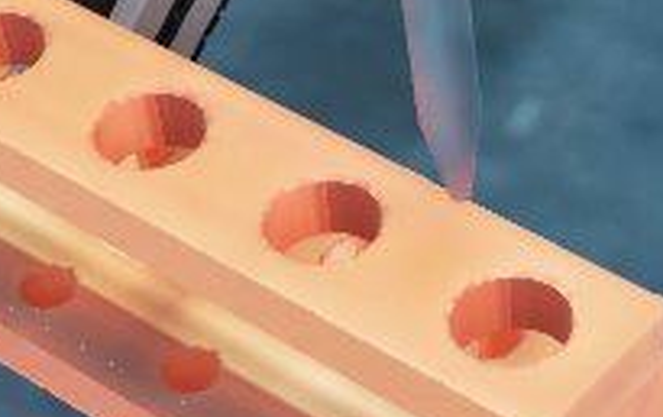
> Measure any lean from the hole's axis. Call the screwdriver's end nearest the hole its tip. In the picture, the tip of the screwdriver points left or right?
right
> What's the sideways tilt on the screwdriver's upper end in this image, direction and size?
Left, 3°
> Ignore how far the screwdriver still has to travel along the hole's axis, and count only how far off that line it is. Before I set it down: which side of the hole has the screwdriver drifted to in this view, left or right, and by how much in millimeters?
Left, 4.4 millimeters
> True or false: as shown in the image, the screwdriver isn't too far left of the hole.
False
